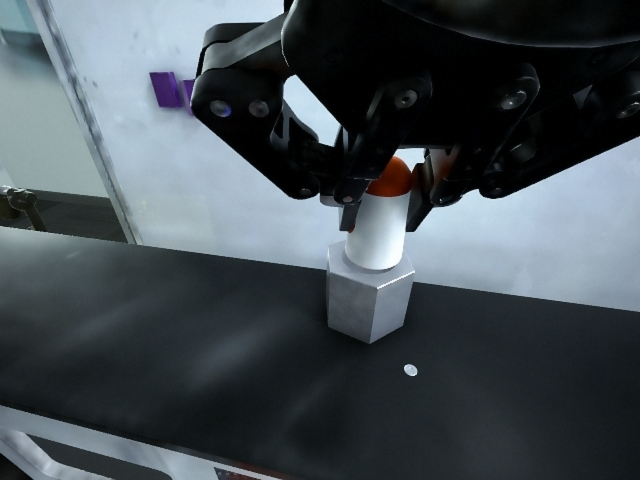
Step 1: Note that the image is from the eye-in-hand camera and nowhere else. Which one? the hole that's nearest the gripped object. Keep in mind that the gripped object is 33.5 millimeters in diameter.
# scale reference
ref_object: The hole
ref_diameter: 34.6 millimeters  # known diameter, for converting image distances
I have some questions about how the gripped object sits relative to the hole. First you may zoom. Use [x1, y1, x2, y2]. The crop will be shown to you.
[300, 150, 490, 340]
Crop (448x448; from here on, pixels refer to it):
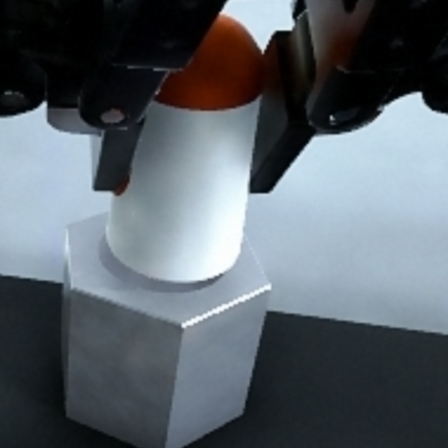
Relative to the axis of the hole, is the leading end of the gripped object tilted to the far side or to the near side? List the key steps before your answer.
If it were straight, the gripped object would be seen about 57° from end-on
It's seen about 53° from end-on
Its tail end leans 57 - 53 = 4° to the near side, so its leading end points to the far side
Answer: Far side
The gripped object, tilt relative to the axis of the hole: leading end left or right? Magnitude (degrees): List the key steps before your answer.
Leading end at (171, 240)
50 mm back along its center line: (198, 56)
If it were straight, that would be at (196, 49)
The difference has a component of 2.4 px right
At about 4.73 px/mm, that's 2.4 / 4.73 = 0.5 mm
Its tail end leans asin(0.5 / 50) = 1° that way, so its leading end points left
Answer: Left, 1°
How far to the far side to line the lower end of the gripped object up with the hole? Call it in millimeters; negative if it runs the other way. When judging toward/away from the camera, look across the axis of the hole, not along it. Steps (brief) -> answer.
Leading end at (171, 240), hole at (162, 253)
Gap along the axis ≈ 8.3 mm
Pushed straight in, it lands at (168, 266)
Its miss has a component of 12.7 px to the near side
Scale that way ≈ 2.16 px/mm
Offset = 12.7 / 2.16 = 5.9 mm
Answer: 5.9
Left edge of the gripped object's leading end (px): (106, 231)
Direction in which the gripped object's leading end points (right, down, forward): [-0.01, 0.81, 0.59]
